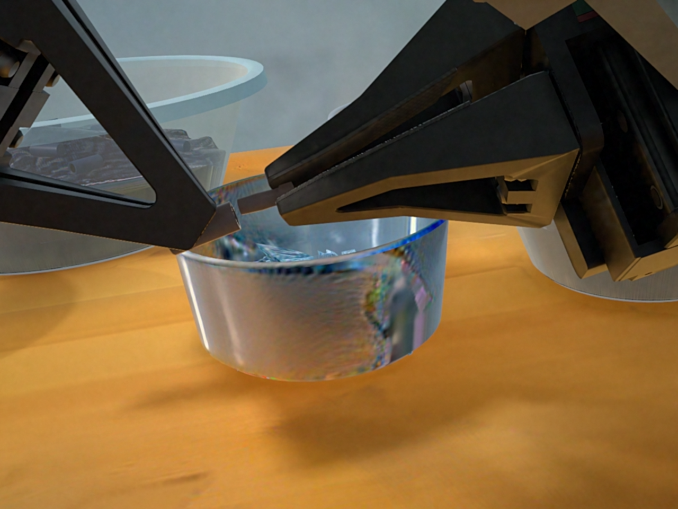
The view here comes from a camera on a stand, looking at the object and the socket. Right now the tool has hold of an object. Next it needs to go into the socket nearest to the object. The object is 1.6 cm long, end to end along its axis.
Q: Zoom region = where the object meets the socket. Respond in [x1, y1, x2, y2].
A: [190, 160, 290, 260]
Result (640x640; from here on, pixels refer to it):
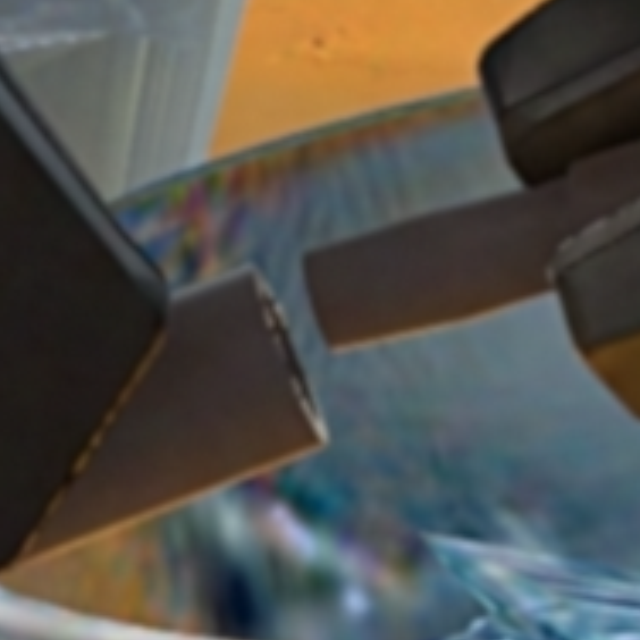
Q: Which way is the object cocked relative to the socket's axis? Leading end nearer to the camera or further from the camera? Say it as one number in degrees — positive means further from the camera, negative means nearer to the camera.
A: +3
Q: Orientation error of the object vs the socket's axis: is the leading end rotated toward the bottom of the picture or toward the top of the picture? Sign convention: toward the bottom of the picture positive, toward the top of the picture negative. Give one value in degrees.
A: -5
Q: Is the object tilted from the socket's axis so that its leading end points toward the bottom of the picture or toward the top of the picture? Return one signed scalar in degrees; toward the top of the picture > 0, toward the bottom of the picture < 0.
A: +5
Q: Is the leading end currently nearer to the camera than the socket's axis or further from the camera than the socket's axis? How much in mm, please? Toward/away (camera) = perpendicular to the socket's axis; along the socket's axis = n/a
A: further, 0.6 mm
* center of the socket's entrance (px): x=288, y=354
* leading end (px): x=317, y=302
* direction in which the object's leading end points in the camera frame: [-0.96, 0.27, 0.04]
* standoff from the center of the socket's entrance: 1.9 mm
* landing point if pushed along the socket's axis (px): x=275, y=318
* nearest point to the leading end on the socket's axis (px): x=330, y=338
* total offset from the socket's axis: 1.8 mm
